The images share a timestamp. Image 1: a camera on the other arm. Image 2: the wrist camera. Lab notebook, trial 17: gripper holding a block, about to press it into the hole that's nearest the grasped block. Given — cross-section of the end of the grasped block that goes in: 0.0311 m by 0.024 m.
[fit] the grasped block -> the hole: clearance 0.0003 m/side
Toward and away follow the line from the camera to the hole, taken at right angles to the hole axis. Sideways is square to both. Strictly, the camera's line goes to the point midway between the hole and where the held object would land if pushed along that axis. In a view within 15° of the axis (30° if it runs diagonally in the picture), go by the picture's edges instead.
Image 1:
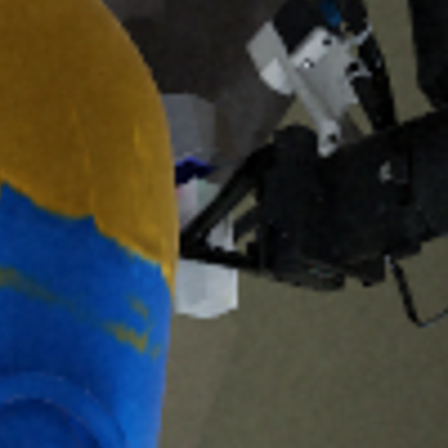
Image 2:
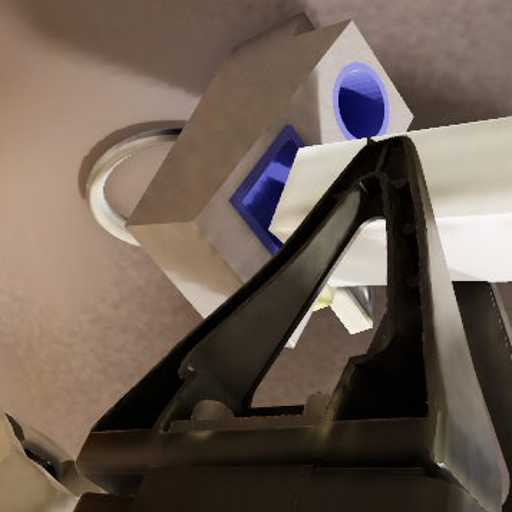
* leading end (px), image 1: (196, 191)
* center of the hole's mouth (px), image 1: (183, 173)
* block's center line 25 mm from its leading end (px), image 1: (199, 234)
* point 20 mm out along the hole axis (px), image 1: (191, 207)
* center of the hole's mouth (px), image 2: (297, 207)
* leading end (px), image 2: (315, 215)
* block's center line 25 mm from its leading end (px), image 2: (394, 210)
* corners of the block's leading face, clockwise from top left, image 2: (300, 145), (353, 203), (331, 286), (268, 229)
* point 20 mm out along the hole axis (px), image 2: (347, 203)
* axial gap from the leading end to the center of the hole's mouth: 12 mm
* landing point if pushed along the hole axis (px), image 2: (284, 217)
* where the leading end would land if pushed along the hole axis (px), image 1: (192, 170)

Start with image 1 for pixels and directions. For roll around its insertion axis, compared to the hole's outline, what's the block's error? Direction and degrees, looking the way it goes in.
Counterclockwise 13°

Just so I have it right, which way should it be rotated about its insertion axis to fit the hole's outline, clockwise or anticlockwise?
Clockwise

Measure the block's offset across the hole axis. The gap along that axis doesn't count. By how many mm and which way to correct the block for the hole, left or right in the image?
5 mm left

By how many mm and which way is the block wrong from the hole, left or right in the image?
5 mm right

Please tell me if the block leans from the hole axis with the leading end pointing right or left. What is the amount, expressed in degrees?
8° right

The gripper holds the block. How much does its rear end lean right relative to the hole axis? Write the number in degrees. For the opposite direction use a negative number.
-8

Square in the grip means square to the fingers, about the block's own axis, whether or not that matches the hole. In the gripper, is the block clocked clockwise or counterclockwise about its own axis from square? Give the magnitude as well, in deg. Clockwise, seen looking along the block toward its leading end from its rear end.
6° counterclockwise
